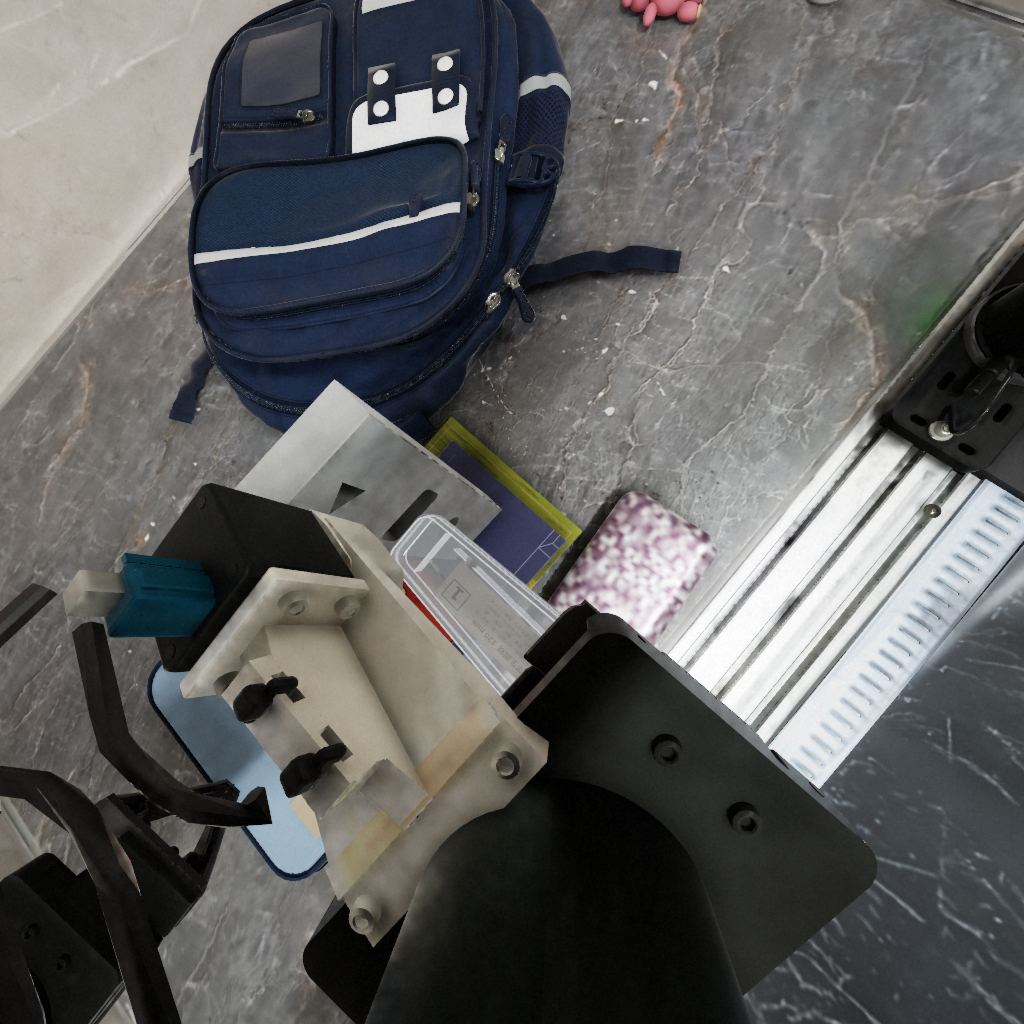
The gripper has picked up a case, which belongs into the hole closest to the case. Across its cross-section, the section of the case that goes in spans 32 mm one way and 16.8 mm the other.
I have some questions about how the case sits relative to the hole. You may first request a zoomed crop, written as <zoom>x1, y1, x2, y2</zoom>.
<zoom>280, 400, 540, 660</zoom>
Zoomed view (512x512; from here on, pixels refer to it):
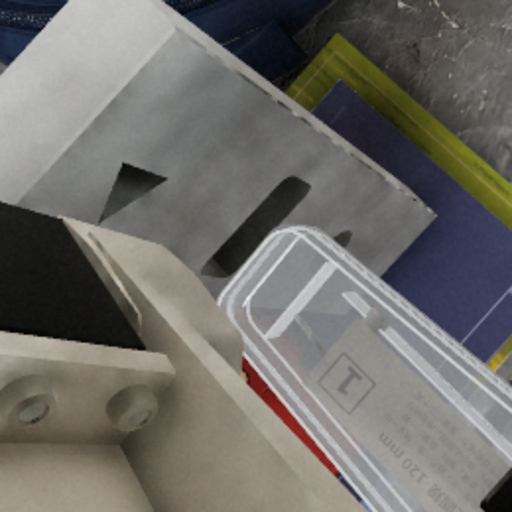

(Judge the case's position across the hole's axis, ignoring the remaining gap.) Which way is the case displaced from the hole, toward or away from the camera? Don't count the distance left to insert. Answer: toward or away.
toward

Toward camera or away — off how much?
8.1 mm toward the camera.

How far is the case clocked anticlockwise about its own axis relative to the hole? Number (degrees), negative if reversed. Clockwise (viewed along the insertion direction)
7

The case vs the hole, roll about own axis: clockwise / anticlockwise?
Anticlockwise

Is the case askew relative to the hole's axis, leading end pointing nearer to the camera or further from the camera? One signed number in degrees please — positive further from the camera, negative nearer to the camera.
0

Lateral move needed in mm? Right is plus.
5.8 mm

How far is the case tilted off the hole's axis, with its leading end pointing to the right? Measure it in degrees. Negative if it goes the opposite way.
-1
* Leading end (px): [256, 262]
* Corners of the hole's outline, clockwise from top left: [288, 173], [314, 186], [228, 279], [195, 274]
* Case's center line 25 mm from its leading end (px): [328, 334]
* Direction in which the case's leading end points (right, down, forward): [-0.72, -0.66, 0.22]
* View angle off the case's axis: 69°
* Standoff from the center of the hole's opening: 9.4 mm
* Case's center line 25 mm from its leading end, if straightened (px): [327, 335]
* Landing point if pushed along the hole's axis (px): [230, 235]
